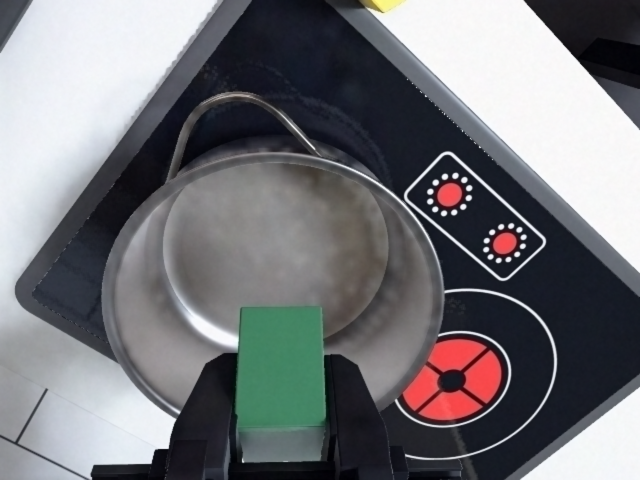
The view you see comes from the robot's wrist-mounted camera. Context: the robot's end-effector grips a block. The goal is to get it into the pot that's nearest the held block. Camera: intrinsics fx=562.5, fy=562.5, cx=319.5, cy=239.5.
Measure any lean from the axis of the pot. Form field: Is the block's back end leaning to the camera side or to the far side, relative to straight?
The back end leans 30° to the far side.

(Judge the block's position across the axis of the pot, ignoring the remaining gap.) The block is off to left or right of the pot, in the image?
Right

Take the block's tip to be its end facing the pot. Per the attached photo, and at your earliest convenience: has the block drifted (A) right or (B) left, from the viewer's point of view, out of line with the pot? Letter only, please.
A

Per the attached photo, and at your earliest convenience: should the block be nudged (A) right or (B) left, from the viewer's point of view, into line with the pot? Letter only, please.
B

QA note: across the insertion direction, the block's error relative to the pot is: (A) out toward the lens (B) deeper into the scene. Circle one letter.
A
